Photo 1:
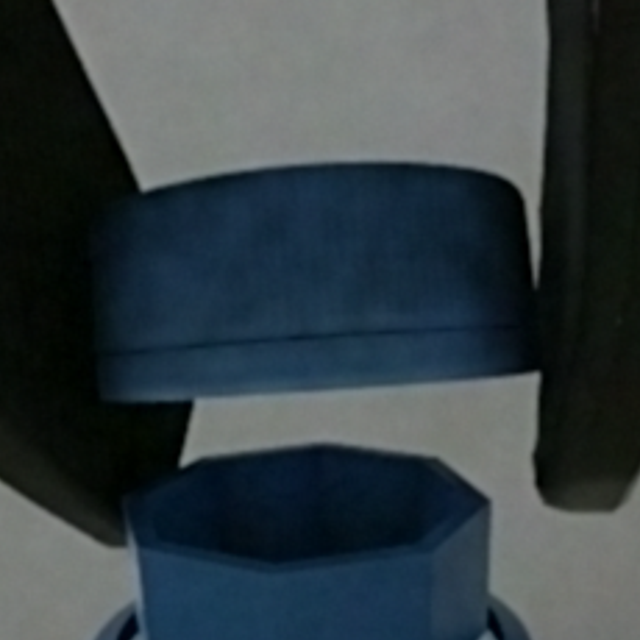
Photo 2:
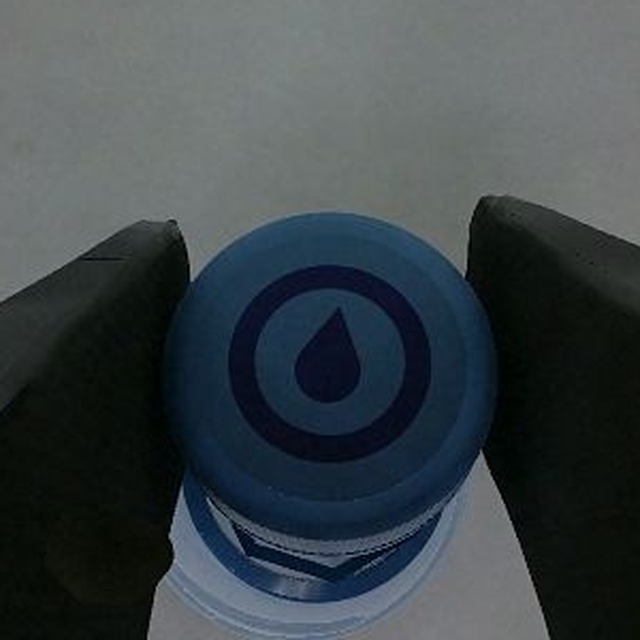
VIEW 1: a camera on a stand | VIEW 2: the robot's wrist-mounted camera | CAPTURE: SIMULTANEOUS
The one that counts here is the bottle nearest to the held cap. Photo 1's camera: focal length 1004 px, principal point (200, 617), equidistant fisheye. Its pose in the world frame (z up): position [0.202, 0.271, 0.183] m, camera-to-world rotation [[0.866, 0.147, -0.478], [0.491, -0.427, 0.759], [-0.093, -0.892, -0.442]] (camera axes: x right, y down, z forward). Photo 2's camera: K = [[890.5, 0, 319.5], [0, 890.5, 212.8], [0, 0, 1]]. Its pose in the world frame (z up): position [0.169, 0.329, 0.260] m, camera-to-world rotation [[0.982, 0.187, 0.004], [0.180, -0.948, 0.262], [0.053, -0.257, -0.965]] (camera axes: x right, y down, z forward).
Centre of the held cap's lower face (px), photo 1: (321, 380)
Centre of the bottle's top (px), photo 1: (300, 495)
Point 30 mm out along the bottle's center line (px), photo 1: (266, 41)
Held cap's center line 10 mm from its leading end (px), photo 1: (309, 241)
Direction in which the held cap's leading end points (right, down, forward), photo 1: [0.09, 0.96, 0.26]
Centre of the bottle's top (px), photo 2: (322, 456)
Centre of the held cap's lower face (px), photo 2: (329, 395)
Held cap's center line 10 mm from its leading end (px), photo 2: (329, 369)
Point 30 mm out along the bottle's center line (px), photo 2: (344, 459)
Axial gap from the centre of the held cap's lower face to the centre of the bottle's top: 6.5 mm
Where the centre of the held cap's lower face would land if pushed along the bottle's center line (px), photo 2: (325, 399)
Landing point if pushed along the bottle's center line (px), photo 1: (325, 466)
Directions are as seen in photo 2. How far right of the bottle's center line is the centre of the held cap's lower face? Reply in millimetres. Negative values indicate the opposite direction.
+0.4
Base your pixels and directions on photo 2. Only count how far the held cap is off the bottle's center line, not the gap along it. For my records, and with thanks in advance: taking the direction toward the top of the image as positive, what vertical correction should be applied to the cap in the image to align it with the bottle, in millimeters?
-6.1 mm
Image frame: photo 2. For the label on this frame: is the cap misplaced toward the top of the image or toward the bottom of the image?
Top
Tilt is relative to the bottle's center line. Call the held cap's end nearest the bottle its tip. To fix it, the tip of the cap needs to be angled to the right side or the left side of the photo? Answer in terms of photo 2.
It needs to be angled to the left side.
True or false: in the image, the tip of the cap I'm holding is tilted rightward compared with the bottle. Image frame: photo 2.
True
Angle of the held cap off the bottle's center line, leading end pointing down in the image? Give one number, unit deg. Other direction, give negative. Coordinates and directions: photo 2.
+10
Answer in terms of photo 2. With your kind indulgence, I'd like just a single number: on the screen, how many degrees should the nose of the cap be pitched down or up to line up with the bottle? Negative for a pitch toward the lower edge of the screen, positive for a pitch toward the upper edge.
+10°
